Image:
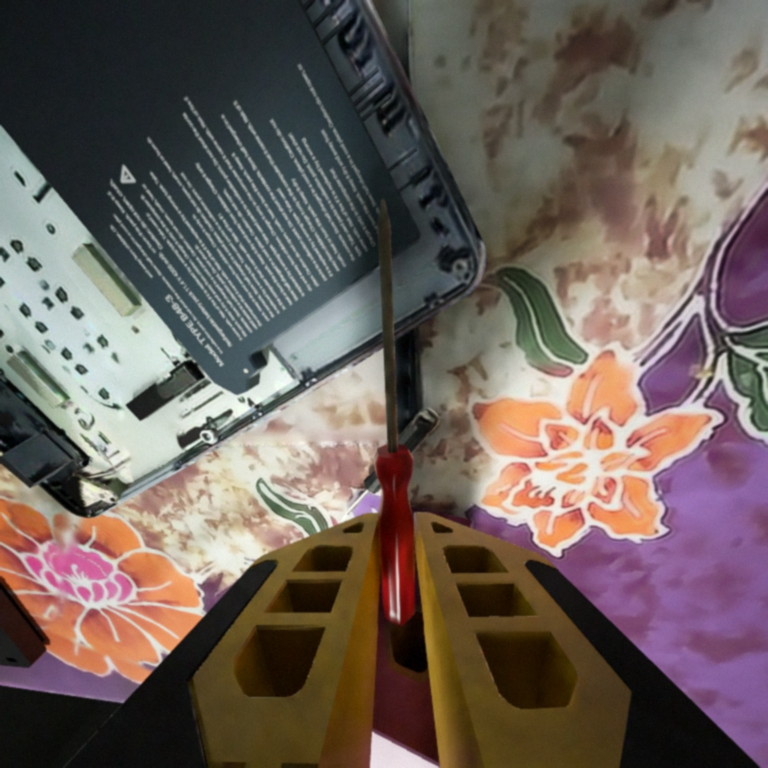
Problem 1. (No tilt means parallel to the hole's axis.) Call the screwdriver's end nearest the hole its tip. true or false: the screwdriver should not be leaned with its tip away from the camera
false

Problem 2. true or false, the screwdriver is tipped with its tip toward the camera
true

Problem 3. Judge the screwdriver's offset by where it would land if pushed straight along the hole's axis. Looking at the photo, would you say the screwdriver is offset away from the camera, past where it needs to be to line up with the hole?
Yes

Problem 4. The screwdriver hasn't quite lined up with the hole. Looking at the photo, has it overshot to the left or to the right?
It has overshot to the left.

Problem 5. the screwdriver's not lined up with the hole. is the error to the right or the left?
to the left
